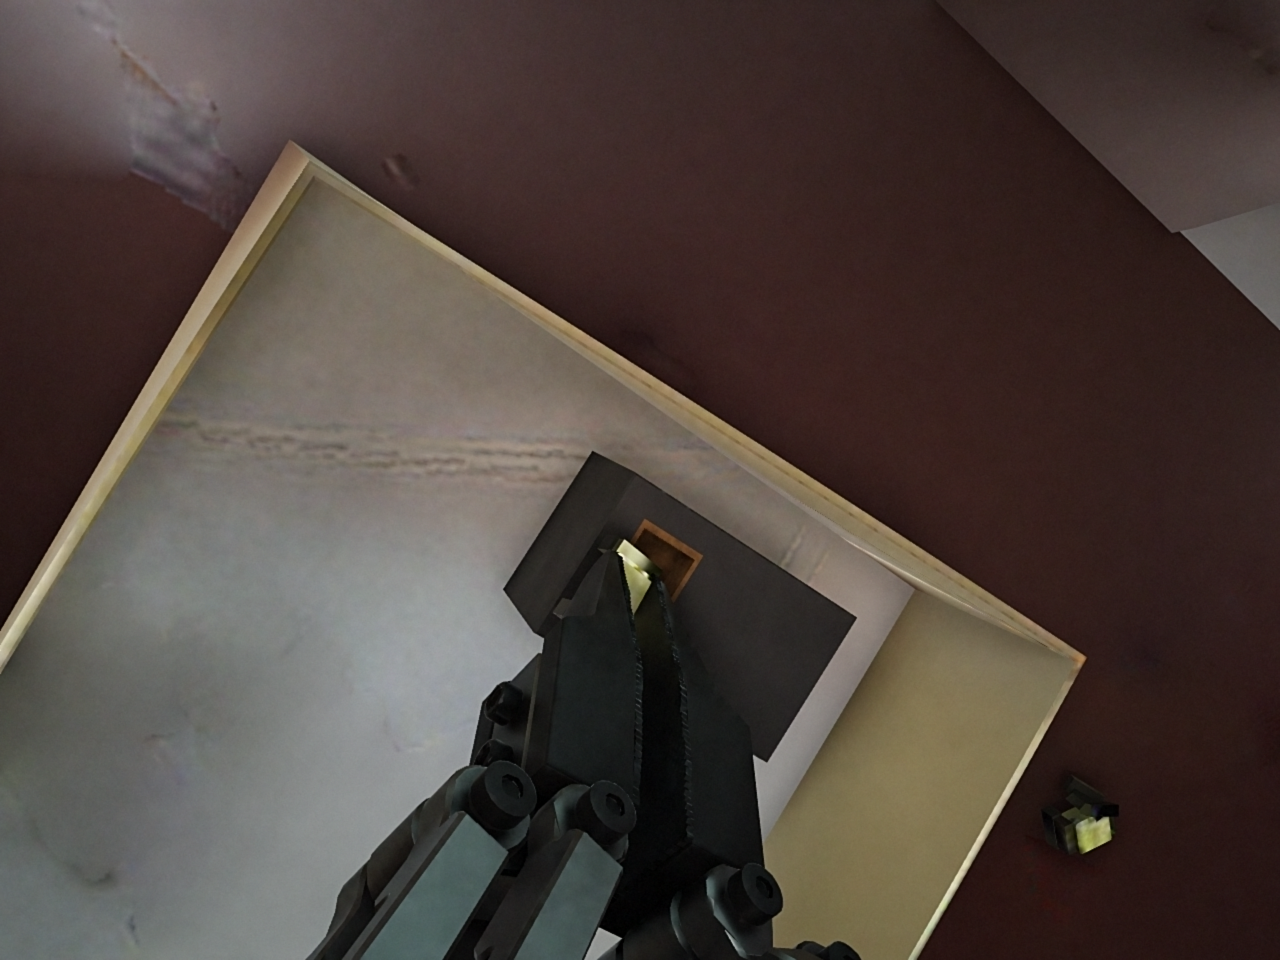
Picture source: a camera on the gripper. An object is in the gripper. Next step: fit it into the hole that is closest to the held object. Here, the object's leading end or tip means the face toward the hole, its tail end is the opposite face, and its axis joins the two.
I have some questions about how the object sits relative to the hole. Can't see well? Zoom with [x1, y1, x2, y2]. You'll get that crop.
[440, 400, 760, 720]
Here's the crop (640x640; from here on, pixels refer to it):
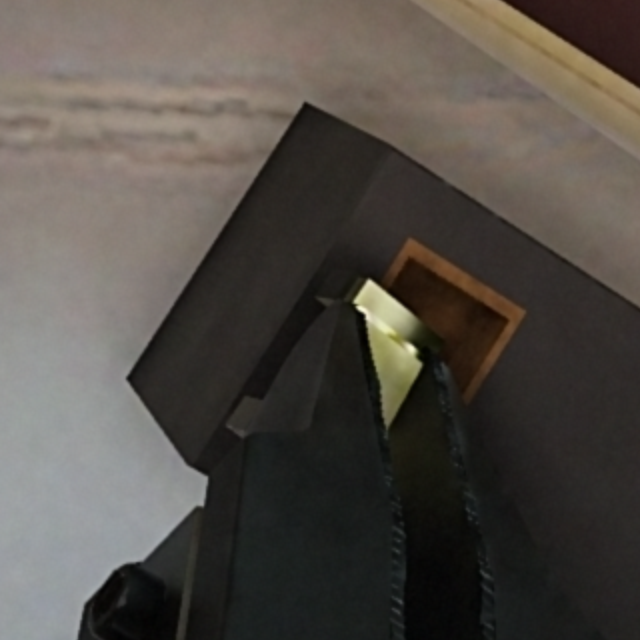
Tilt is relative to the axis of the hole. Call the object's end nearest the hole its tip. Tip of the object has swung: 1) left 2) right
1
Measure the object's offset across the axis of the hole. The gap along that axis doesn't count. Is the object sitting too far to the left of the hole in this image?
Yes
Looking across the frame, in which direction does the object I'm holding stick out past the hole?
To the left.
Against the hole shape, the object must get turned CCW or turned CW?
CCW
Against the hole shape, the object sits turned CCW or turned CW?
CW
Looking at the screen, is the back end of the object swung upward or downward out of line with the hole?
upward
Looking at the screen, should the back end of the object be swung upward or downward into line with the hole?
downward
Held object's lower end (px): (316, 378)
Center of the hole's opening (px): (407, 372)
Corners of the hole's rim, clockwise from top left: (409, 256), (510, 320), (405, 485), (302, 425)
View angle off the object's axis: 23°
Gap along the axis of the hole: 2 mm
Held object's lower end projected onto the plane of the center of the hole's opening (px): (311, 373)
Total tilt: 11°
